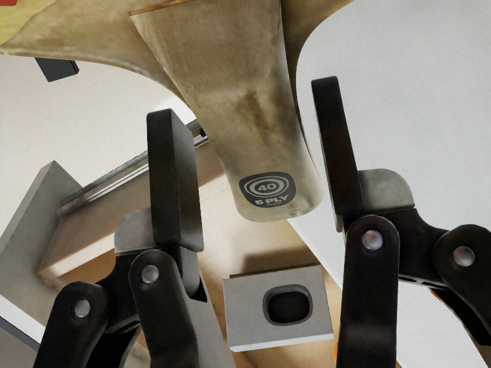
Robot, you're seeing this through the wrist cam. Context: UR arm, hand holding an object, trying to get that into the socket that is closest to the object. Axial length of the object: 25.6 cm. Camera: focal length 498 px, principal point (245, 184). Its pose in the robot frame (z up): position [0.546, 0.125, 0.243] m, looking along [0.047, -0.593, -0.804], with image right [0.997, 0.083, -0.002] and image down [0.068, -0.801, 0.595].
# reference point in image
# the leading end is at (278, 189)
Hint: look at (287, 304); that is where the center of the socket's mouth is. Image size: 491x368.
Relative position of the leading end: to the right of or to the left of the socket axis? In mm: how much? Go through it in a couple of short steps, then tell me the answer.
Leading end at (278, 189), socket at (287, 304)
Gap along the axis ≈ 289.3 mm
Pushed straight in, it lands at (314, 321)
Its miss has a component of 25.8 px to the right
Scale that way ≈ 1.11 px/mm
Offset = 25.8 / 1.11 = 23.2 mm
Answer: right, 23.2 mm

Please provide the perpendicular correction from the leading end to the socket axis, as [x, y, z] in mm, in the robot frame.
[-23.1, 2.2, -15.8]

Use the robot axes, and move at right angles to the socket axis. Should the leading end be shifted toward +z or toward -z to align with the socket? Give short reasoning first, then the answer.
Move to the right ≈ -23.1 mm, along [0.97, 0.23, 0.08]
Move toward the bottom of the picture ≈ -15.9 mm, along [0.04, -0.47, 0.88]
z: -23.1 × 0.08 + -15.9 × 0.88 = -15.8 mm
Answer: -z

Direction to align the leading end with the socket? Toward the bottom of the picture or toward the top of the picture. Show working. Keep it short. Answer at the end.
Leading end at (278, 189), socket at (287, 304)
Gap along the axis ≈ 289.3 mm
Pushed straight in, it lands at (314, 321)
Its miss has a component of 17.9 px toward the bottom of the picture
Scale that way ≈ 1.13 px/mm
Offset = 17.9 / 1.13 = 15.8 mm
Answer: up

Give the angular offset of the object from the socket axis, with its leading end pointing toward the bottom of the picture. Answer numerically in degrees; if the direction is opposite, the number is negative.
-1

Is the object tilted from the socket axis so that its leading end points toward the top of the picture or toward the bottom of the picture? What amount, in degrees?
up, 1 degree

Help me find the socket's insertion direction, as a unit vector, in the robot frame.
[0.24, -0.85, -0.47]

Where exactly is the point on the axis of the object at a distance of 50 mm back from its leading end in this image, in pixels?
(256, 120)

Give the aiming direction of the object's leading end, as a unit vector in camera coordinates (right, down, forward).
[0.18, 0.39, 0.90]
